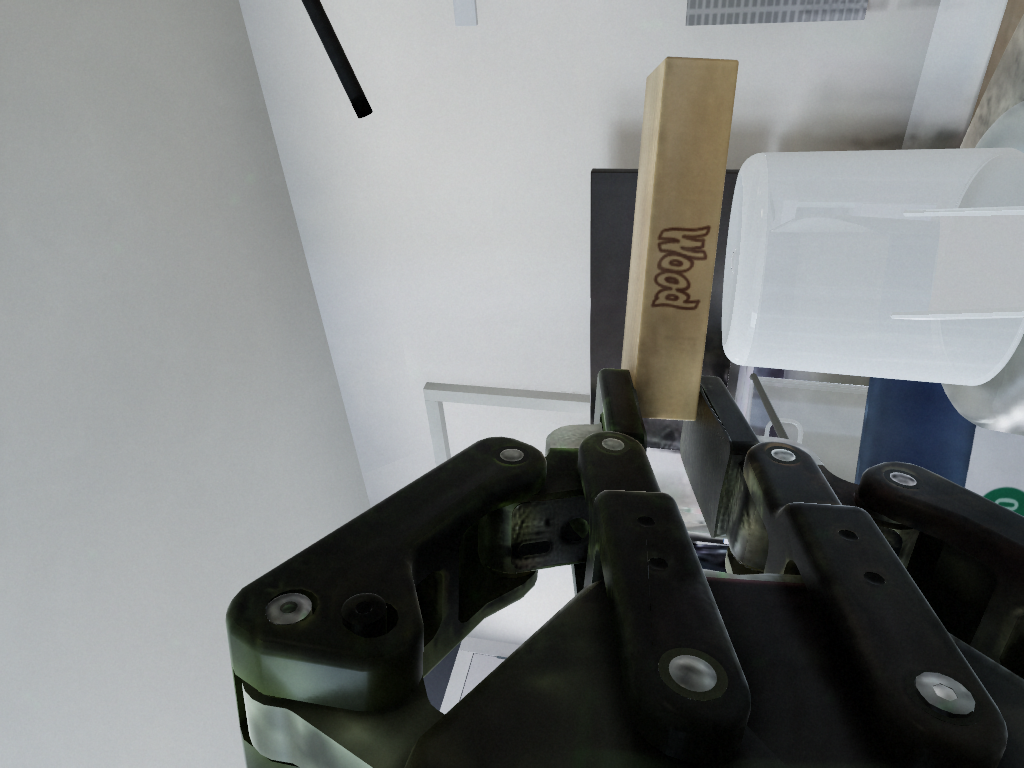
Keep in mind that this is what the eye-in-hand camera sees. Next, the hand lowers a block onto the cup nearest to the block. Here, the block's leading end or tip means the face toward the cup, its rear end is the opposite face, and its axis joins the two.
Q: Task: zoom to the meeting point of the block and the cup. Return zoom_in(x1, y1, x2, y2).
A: zoom_in(484, 0, 1024, 540)
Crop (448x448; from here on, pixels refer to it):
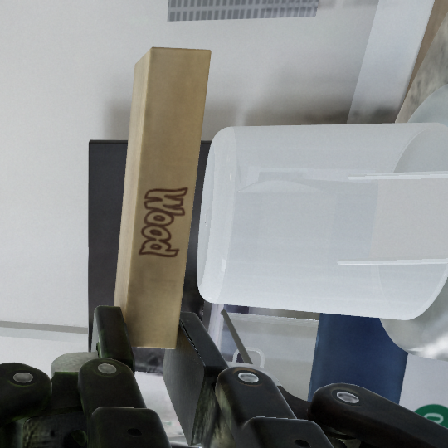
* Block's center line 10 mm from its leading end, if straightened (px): [144, 204]
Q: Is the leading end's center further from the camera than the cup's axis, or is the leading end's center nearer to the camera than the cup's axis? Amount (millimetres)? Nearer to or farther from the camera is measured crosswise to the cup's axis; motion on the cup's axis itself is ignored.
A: Can't tell exactly from this view: probably between 3.0 mm further and 17.0 mm further. A closer look or another angle would help.
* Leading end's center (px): [181, 206]
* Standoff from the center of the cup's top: 5.8 mm
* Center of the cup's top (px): [205, 216]
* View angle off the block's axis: 76°
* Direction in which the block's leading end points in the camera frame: [1.00, 0.05, -0.02]
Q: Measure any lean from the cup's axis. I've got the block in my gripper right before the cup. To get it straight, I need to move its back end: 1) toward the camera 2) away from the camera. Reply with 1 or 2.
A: 2
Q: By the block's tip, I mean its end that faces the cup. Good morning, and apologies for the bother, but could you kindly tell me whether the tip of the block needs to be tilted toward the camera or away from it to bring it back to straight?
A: Toward
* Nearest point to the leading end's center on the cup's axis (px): [182, 215]
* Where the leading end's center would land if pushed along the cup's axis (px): [204, 206]
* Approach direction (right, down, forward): [0.97, 0.08, -0.21]
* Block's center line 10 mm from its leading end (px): [144, 204]
